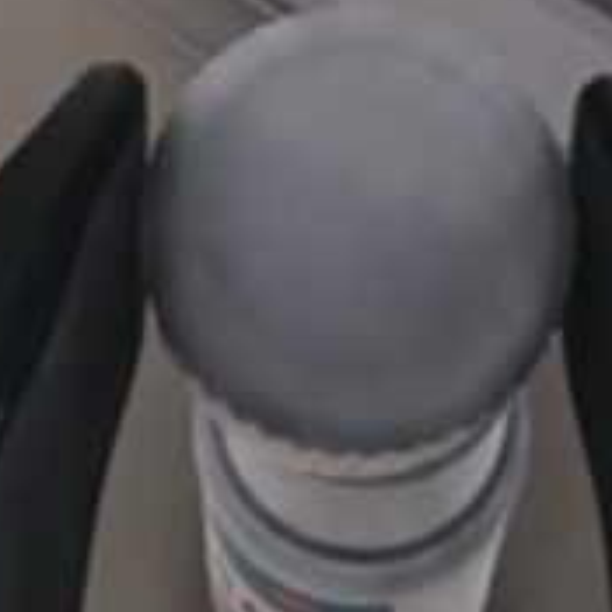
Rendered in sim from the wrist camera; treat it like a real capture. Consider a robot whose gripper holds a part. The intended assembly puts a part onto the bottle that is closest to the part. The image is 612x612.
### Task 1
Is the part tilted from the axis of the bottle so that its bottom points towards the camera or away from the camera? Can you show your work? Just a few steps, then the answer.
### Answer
Bottom at [348, 259]
10 mm back along its center line: [354, 233]
If it were straight, that would be at [352, 203]
The difference has a component of 27.8 px towards the camera
At about 10.73 px/mm, that's 27.8 / 10.73 = 2.6 mm
Its back end leans asin(2.6 / 10) = 15° that way, so its bottom points away from the camera
Answer: Away
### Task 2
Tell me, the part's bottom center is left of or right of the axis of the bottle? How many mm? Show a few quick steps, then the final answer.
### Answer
Bottom at [348, 259], bottle at [368, 325]
Gap along the axis ≈ 17.0 mm
Pushed straight on, it lands at [343, 343]
Its miss has a component of 23.8 px left
Scale that way ≈ 10.03 px/mm
Offset = 23.8 / 10.03 = 2.4 mm
Answer: Left, 2.4 mm
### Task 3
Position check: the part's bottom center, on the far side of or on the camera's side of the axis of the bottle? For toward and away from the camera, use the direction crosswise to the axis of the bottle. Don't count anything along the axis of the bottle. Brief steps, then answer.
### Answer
Bottom at [348, 259], bottle at [368, 325]
Gap along the axis ≈ 17.0 mm
Pushed straight on, it lands at [343, 343]
Its miss has a component of 20.1 px towards the camera
Scale that way ≈ 9.82 px/mm
Offset = 20.1 / 9.82 = 2.0 mm
Answer: Camera's side
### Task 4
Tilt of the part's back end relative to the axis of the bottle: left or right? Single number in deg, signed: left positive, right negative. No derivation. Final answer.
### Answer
-2
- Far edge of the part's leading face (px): [366, 71]
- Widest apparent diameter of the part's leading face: 408 px
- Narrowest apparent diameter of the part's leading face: 389 px
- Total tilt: 15 degrees
